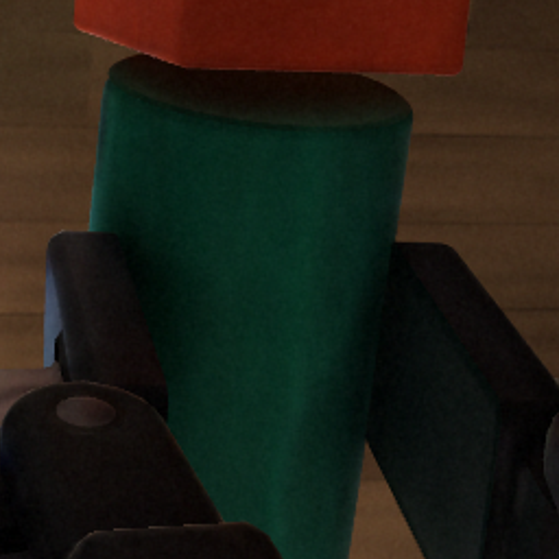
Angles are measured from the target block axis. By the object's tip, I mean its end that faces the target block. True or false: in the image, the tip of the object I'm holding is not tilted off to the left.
True
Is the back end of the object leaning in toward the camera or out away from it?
away
